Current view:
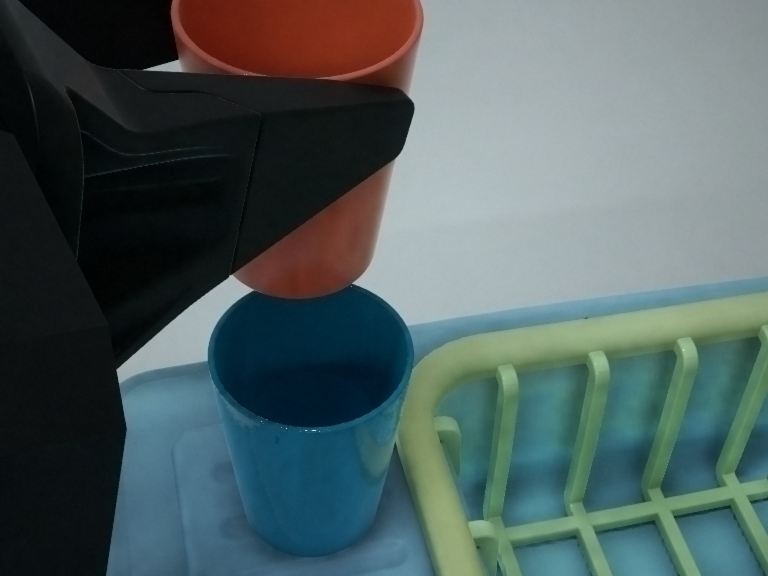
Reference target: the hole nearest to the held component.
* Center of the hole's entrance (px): (311, 349)
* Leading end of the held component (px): (297, 244)
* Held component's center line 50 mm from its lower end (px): (298, 24)
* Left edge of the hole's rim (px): (213, 350)
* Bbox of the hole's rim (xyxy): [215, 281, 408, 427]
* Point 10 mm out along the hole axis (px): (311, 314)
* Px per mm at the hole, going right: 5.1
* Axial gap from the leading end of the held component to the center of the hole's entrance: 16 mm
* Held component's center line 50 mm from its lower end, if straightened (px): (293, 21)
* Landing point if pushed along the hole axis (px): (298, 300)
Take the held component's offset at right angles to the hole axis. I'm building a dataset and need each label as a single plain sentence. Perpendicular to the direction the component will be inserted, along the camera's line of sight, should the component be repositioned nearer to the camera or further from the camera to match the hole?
It should be repositioned nearer to the camera.
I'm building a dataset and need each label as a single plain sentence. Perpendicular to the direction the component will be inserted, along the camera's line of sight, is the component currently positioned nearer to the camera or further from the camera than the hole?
It is positioned further from the camera.
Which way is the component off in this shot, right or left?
It's off to the left.
